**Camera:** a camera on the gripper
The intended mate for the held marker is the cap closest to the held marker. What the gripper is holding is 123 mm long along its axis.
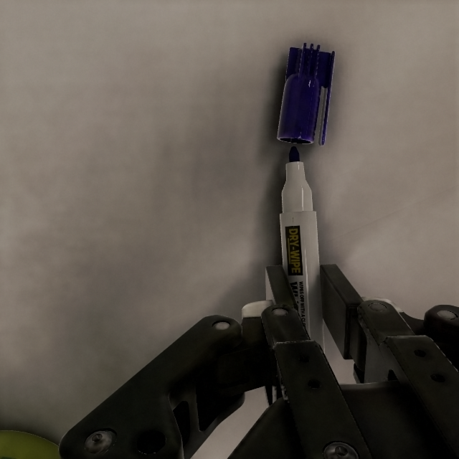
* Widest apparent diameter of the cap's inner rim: 31 px
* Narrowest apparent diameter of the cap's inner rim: 5 px
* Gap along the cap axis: 2.3 mm
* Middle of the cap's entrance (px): (295, 140)
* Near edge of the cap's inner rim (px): (295, 138)
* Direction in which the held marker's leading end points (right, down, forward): [-0.05, -1.00, 0.05]

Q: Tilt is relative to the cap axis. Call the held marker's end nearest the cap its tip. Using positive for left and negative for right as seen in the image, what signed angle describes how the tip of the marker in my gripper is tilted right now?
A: 12°

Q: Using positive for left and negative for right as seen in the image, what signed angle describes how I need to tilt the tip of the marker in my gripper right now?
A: -12°

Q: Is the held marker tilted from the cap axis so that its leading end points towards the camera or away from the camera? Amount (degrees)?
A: Away, 6 deg
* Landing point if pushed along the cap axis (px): (294, 140)
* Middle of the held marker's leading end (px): (293, 146)
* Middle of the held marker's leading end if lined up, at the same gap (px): (294, 146)
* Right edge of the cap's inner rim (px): (310, 142)
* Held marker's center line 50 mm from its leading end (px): (300, 264)
